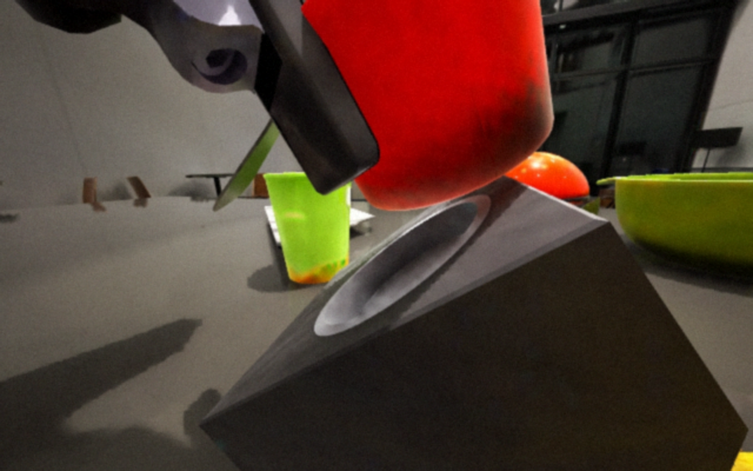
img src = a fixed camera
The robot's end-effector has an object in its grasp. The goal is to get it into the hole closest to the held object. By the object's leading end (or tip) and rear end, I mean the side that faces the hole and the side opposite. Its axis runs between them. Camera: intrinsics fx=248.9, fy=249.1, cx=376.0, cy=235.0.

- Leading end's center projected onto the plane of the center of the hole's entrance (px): [473, 198]
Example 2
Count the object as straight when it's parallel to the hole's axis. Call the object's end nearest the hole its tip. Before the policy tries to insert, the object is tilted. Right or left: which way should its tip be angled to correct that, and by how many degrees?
Right, 10 degrees
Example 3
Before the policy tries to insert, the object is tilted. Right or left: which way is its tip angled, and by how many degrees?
Left, 10 degrees
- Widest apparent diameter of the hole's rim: 192 px
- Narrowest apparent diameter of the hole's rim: 43 px
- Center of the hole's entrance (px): [396, 257]
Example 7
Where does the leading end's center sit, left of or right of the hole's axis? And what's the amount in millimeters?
30 mm right
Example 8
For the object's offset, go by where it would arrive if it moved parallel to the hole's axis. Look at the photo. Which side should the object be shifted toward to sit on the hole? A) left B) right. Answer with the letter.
A
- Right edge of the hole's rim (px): [473, 202]
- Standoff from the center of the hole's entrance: 13 mm
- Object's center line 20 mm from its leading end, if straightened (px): [408, 108]
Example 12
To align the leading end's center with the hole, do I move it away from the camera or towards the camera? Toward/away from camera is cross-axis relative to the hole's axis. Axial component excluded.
Towards
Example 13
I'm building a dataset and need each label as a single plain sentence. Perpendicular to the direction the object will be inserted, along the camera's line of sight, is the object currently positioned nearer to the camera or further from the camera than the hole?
It is positioned further from the camera.
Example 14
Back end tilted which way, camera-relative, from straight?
Toward the camera.
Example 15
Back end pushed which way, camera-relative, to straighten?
Away from the camera.
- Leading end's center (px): [448, 163]
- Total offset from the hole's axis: 30 mm
